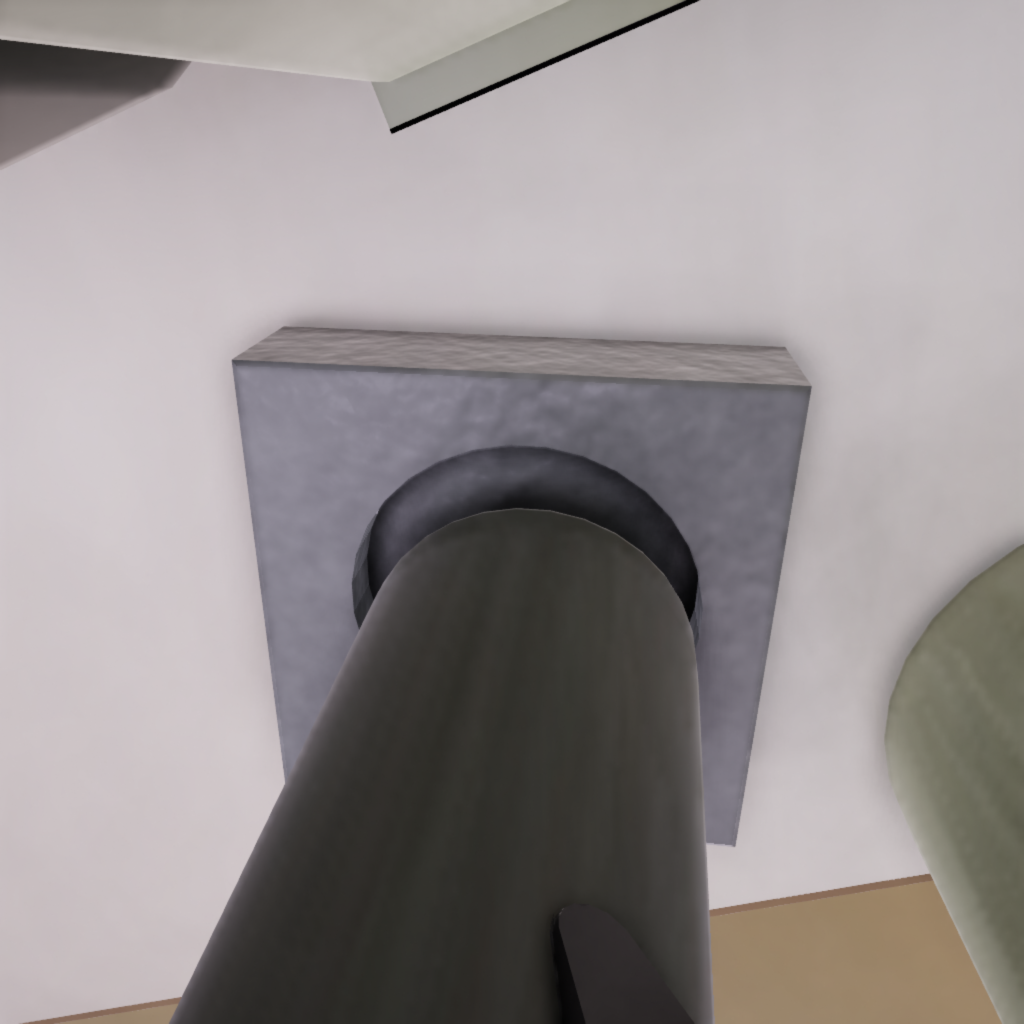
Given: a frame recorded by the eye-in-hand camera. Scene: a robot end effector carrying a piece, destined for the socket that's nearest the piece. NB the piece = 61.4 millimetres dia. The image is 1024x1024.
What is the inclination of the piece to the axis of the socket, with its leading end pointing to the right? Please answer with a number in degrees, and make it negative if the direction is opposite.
1

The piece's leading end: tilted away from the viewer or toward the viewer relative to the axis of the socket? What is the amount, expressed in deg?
1° away

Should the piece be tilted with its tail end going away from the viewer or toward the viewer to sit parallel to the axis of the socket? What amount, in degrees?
1° away

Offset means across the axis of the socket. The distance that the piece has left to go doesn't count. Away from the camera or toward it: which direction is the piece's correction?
Toward the camera.

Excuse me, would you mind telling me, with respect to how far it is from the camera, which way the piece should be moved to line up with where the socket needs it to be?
Nearer the camera

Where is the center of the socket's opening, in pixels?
(523, 610)

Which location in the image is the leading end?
(530, 652)

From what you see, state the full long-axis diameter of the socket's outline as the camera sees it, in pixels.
351

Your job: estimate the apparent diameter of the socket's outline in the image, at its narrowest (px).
300

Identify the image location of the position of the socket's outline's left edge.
(352, 577)

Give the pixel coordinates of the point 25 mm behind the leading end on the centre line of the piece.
(513, 736)

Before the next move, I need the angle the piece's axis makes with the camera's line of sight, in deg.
34

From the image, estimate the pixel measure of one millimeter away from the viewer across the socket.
4.5

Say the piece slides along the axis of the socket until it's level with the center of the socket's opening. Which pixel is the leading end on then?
(531, 645)

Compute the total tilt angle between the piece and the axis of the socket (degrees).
1
